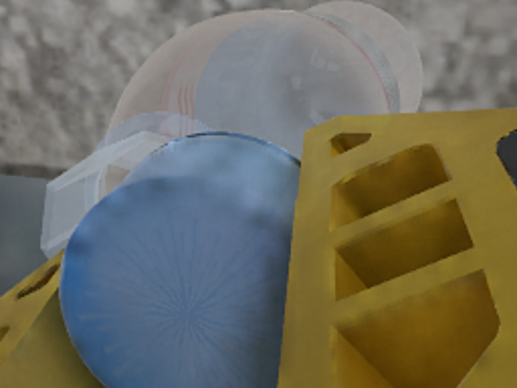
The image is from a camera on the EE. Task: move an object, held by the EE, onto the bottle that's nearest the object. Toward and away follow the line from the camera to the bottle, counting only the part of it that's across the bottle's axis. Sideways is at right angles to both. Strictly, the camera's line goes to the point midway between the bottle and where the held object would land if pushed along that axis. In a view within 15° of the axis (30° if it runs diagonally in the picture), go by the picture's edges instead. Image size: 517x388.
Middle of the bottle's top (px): [118, 239]
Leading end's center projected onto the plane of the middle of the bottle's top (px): [237, 235]
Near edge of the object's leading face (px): [317, 173]
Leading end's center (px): [228, 245]
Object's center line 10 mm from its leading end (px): [208, 278]
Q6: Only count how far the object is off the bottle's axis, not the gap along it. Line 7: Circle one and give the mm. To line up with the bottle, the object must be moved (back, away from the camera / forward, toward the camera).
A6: Back, away from the camera, 15.3 mm
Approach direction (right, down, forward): [0.23, -0.23, 0.94]
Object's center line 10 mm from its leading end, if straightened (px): [202, 273]
